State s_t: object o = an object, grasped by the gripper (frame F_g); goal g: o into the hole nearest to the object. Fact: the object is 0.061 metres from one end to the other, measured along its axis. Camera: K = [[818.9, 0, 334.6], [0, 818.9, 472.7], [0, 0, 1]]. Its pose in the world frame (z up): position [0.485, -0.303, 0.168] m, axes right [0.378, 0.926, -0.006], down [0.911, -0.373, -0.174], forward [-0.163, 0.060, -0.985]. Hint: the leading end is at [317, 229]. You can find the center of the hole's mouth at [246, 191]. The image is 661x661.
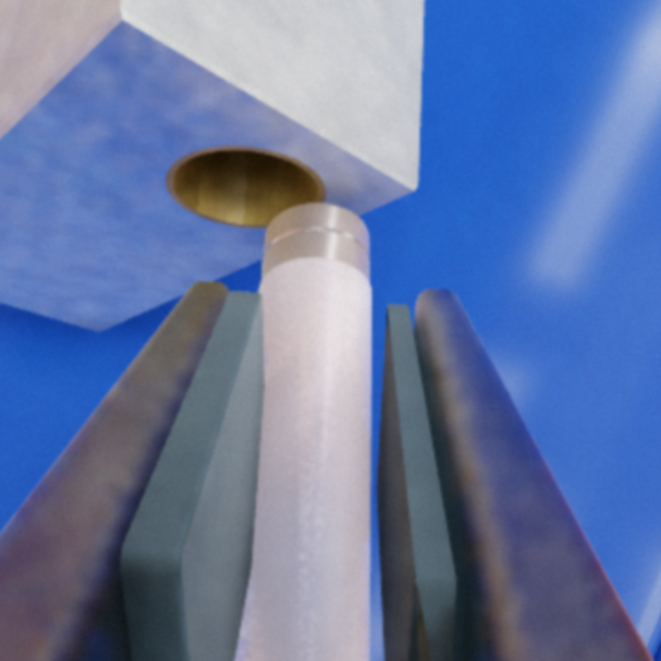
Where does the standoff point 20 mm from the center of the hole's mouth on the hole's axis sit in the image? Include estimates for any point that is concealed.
[233, 362]
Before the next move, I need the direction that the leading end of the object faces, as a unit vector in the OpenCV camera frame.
[0.04, -0.92, 0.39]
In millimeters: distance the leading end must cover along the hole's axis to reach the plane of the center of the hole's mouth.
2.7 mm
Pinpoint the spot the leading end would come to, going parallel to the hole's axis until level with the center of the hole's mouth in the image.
[318, 207]
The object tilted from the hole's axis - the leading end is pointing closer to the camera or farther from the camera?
farther
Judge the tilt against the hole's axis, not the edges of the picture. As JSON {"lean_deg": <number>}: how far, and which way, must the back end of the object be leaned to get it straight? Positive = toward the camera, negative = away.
{"lean_deg": -13}
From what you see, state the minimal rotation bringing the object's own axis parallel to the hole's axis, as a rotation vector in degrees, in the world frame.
[5, 12, 0]
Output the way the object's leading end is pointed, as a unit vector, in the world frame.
[-0.89, 0.41, -0.22]
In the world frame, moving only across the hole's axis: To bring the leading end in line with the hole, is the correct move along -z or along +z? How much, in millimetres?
+z, 3.1 mm
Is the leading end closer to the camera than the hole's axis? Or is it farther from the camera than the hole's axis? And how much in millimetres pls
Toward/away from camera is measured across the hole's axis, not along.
farther, 2.2 mm
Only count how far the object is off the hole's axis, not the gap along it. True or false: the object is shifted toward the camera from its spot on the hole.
False
